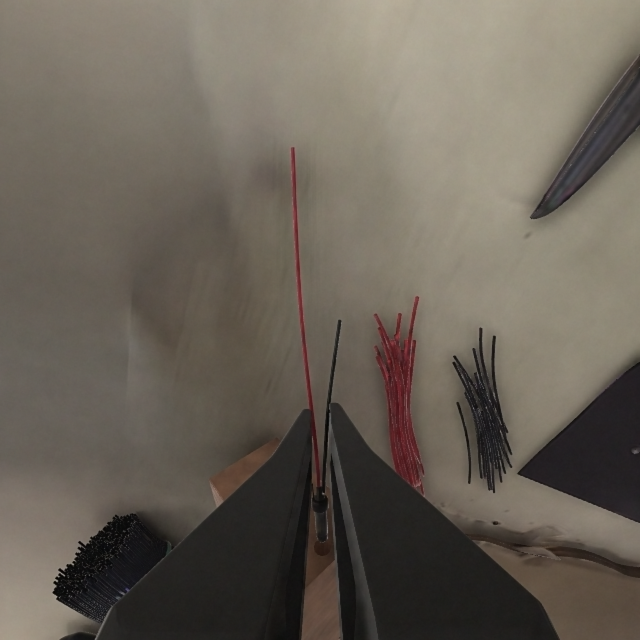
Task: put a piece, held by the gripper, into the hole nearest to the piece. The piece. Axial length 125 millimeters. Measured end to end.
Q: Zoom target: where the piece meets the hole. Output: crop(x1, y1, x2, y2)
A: crop(220, 400, 460, 640)
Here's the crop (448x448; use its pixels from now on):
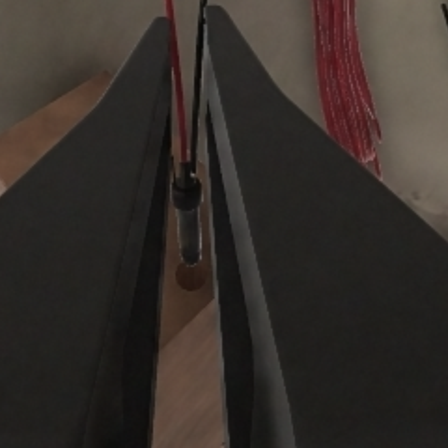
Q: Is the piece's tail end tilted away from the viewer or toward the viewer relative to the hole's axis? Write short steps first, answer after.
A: If it were straight, the piece would be seen about 32° from end-on
It's seen about 51° from end-on
Its tail end leans 51 - 32 = 19° away from the viewer, so its leading end points toward the viewer
Answer: Away
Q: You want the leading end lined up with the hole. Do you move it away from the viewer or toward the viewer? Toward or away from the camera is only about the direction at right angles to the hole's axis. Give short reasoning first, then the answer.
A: Leading end at (191, 260), hole at (193, 273)
Gap along the axis ≈ 18.7 mm
Pushed straight in, it lands at (196, 322)
Its miss has a component of 48.6 px toward the viewer
Scale that way ≈ 5.39 px/mm
Offset = 48.6 / 5.39 = 9.0 mm
Answer: Away
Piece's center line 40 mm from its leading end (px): (178, 44)
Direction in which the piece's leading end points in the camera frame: [0.05, 0.99, 0.10]
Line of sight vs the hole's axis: 31 deg
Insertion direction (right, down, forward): [0.06, 0.90, 0.42]
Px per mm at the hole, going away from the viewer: 5.1
